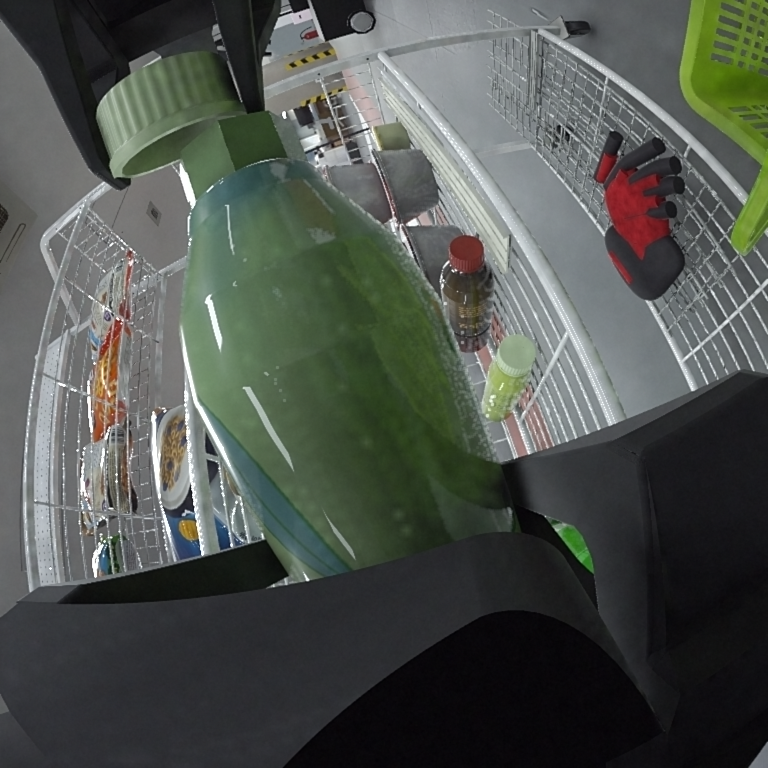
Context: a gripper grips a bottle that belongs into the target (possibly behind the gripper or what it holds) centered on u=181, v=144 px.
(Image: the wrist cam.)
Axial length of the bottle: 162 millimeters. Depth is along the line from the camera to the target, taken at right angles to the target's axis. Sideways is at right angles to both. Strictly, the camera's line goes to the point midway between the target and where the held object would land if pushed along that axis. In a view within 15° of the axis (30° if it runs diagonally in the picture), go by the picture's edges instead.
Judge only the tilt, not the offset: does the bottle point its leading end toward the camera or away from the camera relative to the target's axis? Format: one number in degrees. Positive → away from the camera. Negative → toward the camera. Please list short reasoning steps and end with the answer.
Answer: If it were straight, the bottle would be seen about 80° from end-on
It's seen about 59° from end-on
Its back end leans 80 - 59 = 21° toward the camera, so its leading end points away from the camera
Answer: 21
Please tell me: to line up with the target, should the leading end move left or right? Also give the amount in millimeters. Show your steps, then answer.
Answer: Leading end at [235, 149], target at [181, 144]
Gap along the axis ≈ 6.5 mm
Pushed straight in, it lands at [225, 124]
Its miss has a component of 49.1 px right
Scale that way ≈ 4.63 px/mm
Offset = 49.1 / 4.63 = 10.6 mm
Answer: Left, 10.6 mm
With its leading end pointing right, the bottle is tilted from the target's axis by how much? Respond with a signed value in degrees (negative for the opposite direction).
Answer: 2
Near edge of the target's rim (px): [170, 131]
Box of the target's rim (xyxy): [121, 113, 240, 175]
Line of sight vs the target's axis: 76°
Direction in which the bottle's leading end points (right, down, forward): [-0.38, -0.91, -0.17]
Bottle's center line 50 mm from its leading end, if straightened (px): [315, 340]
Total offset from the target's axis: 10.6 mm
